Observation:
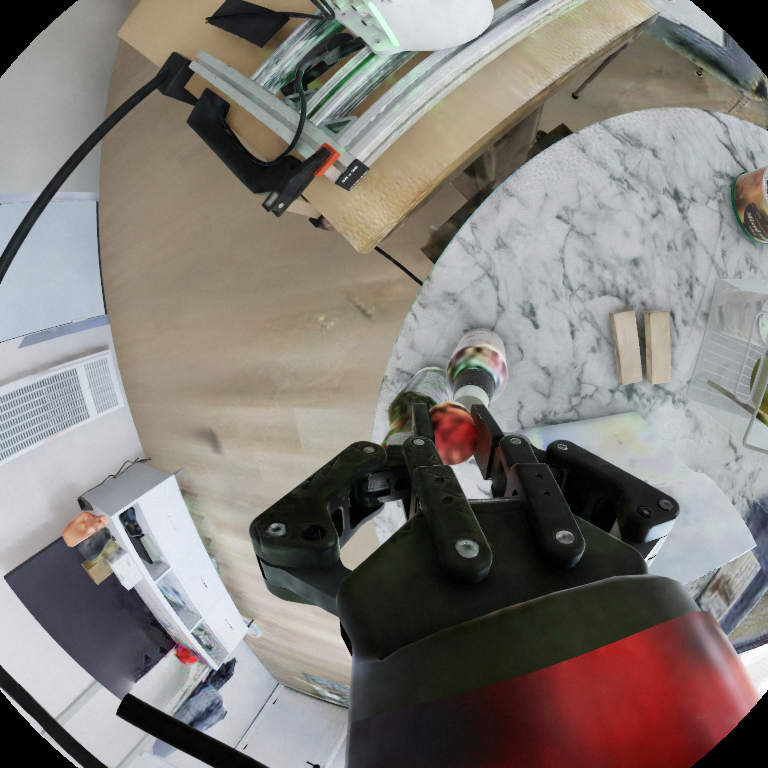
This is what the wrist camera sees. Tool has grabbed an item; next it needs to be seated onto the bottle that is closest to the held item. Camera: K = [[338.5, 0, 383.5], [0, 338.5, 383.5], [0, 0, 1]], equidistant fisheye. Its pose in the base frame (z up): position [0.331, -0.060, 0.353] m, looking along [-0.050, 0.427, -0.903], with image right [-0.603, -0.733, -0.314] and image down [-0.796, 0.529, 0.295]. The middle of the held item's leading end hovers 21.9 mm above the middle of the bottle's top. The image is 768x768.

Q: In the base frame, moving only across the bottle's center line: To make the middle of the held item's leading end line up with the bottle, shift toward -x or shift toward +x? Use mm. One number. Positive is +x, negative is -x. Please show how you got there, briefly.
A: Move to the right ≈ 9.2 mm, along [-0.76, -0.65, 0.00]
Move away from the viewer ≈ 0.3 mm, along [-0.65, 0.76, 0.00]
x: 9.2 × -0.76 + 0.3 × -0.65 = -7.2 mm
=> -7.2

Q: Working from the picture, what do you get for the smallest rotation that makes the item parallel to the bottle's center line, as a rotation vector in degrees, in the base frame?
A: [-13, 11, 0]

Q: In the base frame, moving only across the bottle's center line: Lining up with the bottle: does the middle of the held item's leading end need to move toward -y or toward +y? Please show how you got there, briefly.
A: Move to the right ≈ 9.2 mm, along [-0.76, -0.65, 0.00]
Move away from the viewer ≈ 0.3 mm, along [-0.65, 0.76, 0.00]
y: 9.2 × -0.65 + 0.3 × 0.76 = -5.8 mm
=> -y

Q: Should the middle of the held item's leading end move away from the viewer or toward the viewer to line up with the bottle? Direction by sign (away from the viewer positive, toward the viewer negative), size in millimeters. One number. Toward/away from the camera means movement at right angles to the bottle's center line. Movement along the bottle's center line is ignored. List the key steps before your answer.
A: Leading end at (447, 423), bottle at (468, 413)
Gap along the axis ≈ 21.9 mm
Pushed straight on, it lands at (453, 408)
Its miss has a component of 0.5 px toward the viewer
Scale that way ≈ 1.64 px/mm
Offset = 0.5 / 1.64 = 0.3 mm
=> 0.3

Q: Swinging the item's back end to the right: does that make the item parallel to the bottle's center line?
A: no

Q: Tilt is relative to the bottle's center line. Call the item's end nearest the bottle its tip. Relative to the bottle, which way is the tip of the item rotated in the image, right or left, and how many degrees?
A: Left, 17 degrees

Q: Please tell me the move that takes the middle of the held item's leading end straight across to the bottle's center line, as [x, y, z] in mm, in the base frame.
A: [-7.2, -5.7, 0.0]
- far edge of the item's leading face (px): (441, 445)
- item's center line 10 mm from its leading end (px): (450, 432)
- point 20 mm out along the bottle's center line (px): (465, 427)
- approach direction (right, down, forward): [0.31, -0.29, 0.90]
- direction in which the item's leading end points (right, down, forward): [0.02, -0.31, 0.95]
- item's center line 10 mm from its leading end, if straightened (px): (444, 432)
